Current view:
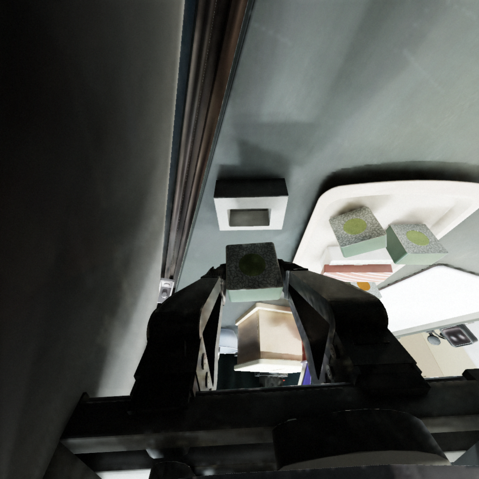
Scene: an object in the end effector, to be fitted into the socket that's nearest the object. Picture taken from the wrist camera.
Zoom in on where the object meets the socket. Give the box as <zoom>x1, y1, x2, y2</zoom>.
<zoom>210, 210, 340, 340</zoom>
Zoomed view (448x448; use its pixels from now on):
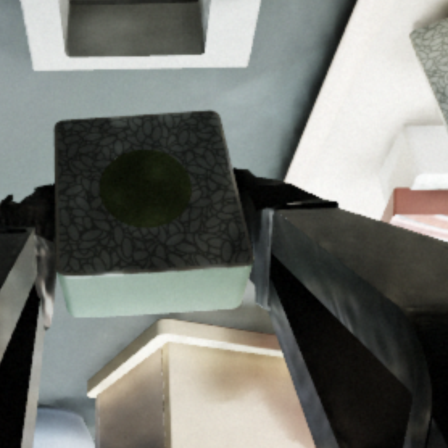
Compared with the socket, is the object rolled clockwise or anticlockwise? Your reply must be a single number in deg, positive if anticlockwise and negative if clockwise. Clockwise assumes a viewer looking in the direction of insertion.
+0.7
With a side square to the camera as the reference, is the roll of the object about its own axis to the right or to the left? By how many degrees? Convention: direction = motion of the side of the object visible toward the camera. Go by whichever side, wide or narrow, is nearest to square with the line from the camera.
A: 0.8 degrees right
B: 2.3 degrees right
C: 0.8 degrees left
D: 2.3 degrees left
B
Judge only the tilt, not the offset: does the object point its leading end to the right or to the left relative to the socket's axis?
Left
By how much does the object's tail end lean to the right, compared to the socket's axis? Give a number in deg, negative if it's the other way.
+3.4
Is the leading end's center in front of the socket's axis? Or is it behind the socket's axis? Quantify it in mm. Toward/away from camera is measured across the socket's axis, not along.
Behind, 2.5 mm
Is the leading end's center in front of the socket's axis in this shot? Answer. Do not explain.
No
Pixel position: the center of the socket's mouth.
x=134, y=27
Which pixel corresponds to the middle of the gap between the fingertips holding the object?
x=141, y=193
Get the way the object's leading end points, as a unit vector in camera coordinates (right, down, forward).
[-0.04, -0.79, 0.62]
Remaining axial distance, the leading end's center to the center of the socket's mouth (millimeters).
34.1 mm
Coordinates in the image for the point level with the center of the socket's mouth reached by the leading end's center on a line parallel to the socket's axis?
x=134, y=34
